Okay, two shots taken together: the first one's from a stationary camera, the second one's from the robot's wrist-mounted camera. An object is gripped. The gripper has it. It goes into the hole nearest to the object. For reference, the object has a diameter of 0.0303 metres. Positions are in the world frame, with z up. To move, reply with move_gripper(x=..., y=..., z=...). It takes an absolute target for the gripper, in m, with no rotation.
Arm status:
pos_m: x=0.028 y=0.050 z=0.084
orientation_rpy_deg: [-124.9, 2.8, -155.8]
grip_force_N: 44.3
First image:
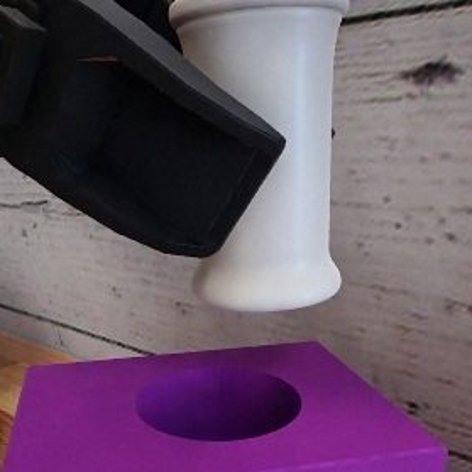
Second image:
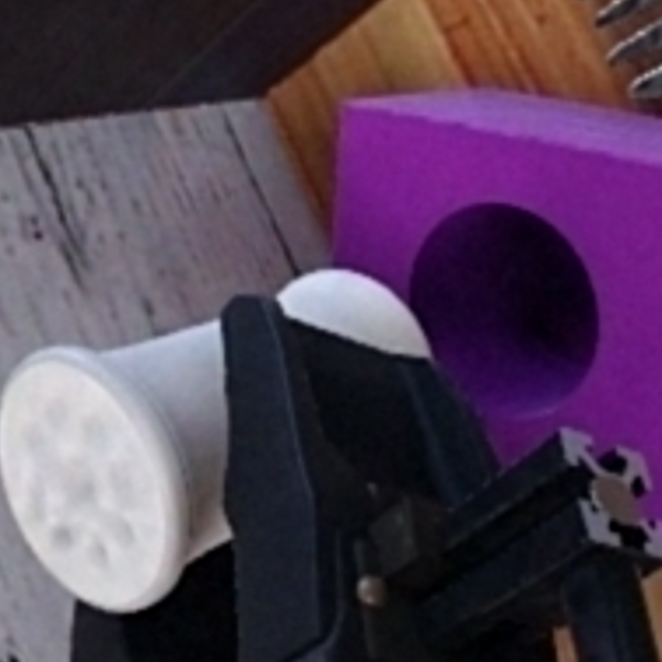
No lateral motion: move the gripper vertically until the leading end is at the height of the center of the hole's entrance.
move_gripper(x=0.028, y=0.050, z=0.064)
